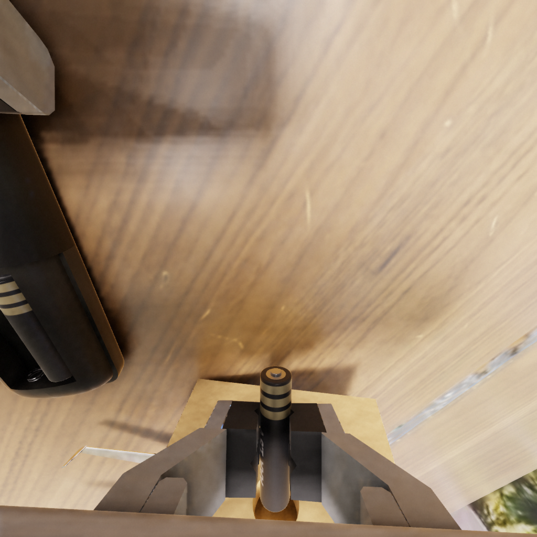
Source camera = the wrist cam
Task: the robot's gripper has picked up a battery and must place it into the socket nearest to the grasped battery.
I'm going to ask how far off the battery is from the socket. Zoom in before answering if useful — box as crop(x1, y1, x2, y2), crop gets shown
crop(200, 357, 380, 537)
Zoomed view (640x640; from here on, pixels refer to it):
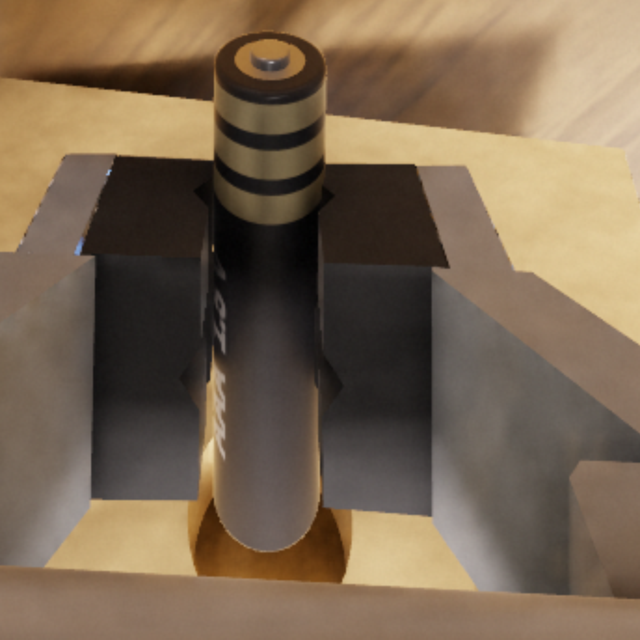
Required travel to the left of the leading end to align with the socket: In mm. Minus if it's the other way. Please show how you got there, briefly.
Leading end at [266, 491], socket at [269, 512]
Gap along the axis ≈ 3.9 mm
Pushed straight in, it lands at [266, 508]
Its miss has a component of 3.5 px to the left
Scale that way ≈ 10.23 px/mm
Offset = 3.5 / 10.23 = 0.3 mm
=> -0.3
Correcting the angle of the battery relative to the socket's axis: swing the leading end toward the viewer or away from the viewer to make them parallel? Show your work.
If it were straight, the battery would be seen about 17° from end-on
It's seen about 39° from end-on
Its rear end leans 39 - 17 = 22° away from the viewer, so its leading end points toward the viewer
=> away
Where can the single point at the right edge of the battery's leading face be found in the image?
[319, 494]
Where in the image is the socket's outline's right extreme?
[352, 515]
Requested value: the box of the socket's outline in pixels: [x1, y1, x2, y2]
[187, 407, 352, 638]
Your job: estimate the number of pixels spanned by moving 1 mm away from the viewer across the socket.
14.3
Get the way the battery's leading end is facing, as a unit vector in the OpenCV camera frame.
[0.00, 1.00, 0.10]
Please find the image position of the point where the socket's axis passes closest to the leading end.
[269, 495]
